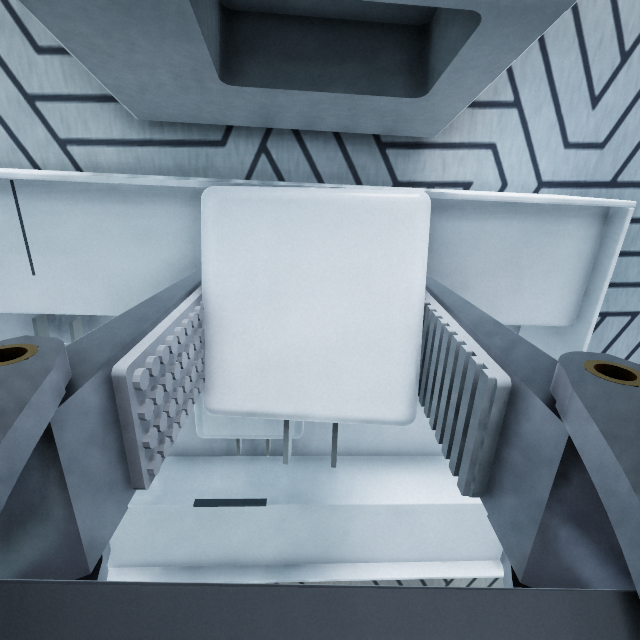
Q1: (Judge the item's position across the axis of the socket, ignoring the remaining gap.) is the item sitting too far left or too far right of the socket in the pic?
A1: too far left
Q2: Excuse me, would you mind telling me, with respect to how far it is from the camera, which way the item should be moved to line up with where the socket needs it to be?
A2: Nearer the camera
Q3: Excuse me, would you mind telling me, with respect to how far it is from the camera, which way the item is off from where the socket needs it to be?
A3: Too far from the camera
